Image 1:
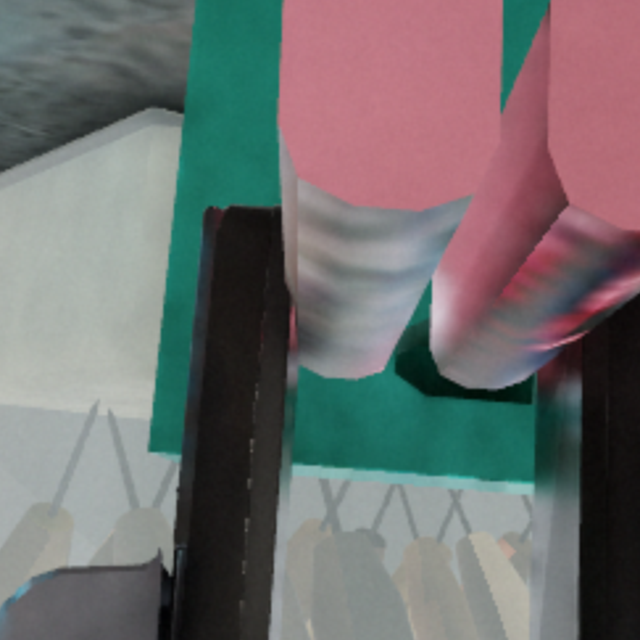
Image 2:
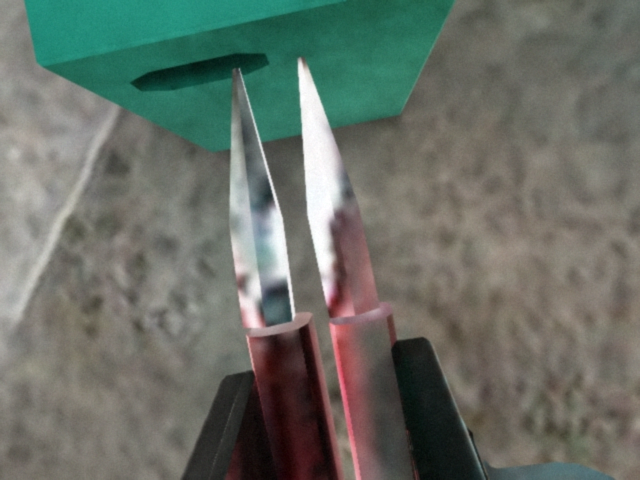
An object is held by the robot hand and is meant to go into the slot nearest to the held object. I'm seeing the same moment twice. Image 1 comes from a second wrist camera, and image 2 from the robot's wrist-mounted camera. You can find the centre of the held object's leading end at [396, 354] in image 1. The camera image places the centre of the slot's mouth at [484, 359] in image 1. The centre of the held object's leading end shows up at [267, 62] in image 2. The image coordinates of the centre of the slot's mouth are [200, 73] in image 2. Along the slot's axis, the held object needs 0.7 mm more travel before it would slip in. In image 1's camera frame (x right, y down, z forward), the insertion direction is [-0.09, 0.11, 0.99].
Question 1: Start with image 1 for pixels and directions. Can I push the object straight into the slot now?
No. Move the object 11.0 mm to the right. Then slide it straight in.
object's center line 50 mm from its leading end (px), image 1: [435, 278]
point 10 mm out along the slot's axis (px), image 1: [495, 349]
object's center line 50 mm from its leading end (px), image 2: [323, 369]
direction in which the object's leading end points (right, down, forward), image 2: [-0.18, -0.98, -0.04]
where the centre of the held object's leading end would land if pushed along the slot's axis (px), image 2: [267, 58]
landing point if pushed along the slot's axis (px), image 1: [396, 355]
